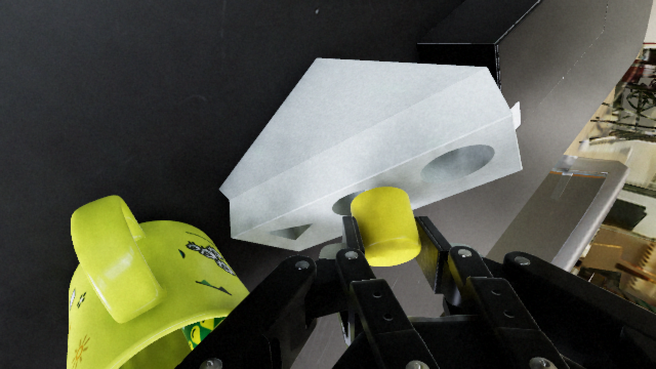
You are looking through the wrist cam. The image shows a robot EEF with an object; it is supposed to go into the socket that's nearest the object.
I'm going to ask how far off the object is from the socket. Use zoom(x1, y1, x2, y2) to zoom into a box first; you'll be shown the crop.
zoom(270, 100, 460, 290)
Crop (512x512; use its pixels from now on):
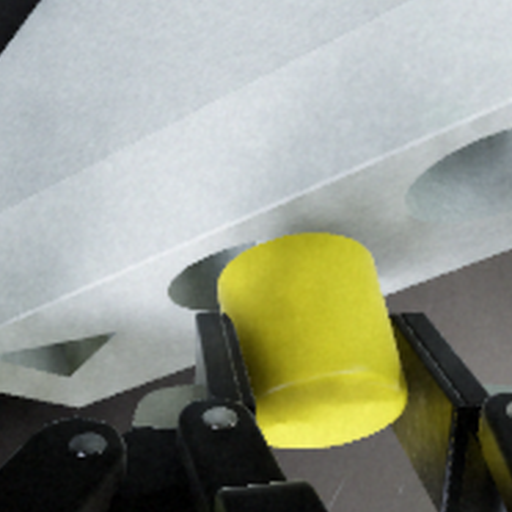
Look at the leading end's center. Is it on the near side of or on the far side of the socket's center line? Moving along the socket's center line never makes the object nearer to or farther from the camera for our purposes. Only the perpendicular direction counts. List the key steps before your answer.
Leading end at (295, 278), socket at (251, 277)
Gap along the axis ≈ 4.0 mm
Pushed straight in, it lands at (290, 260)
Its miss has a component of 7.0 px to the near side
Scale that way ≈ 1.83 px/mm
Offset = 7.0 / 1.83 = 3.8 mm
=> near side
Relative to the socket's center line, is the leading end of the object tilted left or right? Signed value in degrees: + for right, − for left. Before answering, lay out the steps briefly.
Leading end at (295, 278)
20 mm back along its center line: (313, 369)
If it were straight, that would be at (321, 375)
The difference has a component of 6.5 px left
At about 5.4 px/mm, that's 6.5 / 5.4 = 1.2 mm
Its tail end leans asin(1.2 / 20) = 3° that way, so its leading end points right
=> 3
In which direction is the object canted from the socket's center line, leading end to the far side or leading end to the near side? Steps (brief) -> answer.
If it were straight, the object would be seen about 69° from end-on
It's seen about 58° from end-on
Its tail end leans 69 - 58 = 11° to the near side, so its leading end points to the far side
=> far side
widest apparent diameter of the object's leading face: 158 px
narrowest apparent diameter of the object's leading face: 84 px
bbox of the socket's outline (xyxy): [167, 237, 335, 311]
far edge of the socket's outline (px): (260, 305)
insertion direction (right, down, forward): [-0.17, -0.88, 0.44]
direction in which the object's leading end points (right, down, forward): [-0.07, -0.80, 0.60]
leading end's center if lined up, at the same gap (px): (255, 295)
